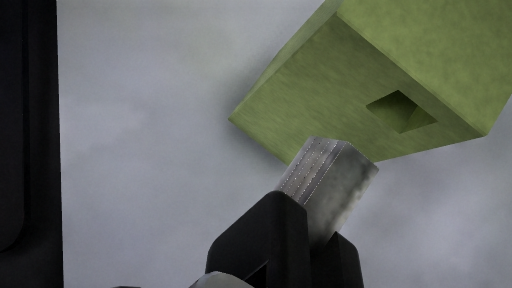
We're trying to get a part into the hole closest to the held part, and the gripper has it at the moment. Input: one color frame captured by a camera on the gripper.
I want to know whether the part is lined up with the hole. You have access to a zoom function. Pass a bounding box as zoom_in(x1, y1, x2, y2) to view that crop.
zoom_in(230, 0, 490, 260)
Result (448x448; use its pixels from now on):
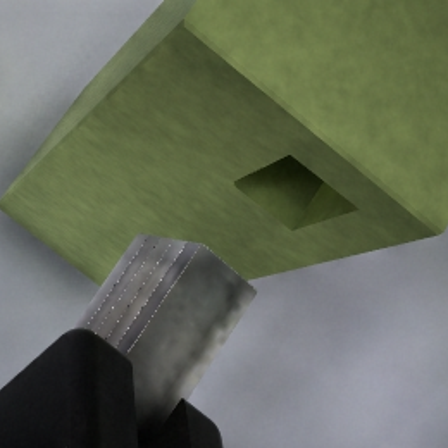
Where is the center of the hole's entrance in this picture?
(291, 195)
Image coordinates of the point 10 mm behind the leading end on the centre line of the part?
(152, 324)
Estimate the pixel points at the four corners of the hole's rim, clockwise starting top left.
(230, 183), (291, 153), (359, 209), (290, 231)
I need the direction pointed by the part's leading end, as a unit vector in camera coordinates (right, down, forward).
[0.57, -0.80, 0.17]
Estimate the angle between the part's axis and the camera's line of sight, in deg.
75.6°
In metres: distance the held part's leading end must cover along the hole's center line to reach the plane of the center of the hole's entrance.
0.0142 m
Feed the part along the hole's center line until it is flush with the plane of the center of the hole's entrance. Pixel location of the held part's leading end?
(255, 171)
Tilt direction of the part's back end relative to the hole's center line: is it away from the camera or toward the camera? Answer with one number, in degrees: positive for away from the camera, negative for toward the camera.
+5.2
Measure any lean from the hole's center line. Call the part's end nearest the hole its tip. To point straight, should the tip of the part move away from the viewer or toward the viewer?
away
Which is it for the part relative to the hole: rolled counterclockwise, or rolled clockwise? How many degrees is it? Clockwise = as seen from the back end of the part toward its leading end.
clockwise, 14.9°
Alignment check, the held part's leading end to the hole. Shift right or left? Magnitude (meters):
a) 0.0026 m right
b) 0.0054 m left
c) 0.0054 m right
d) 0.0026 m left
c
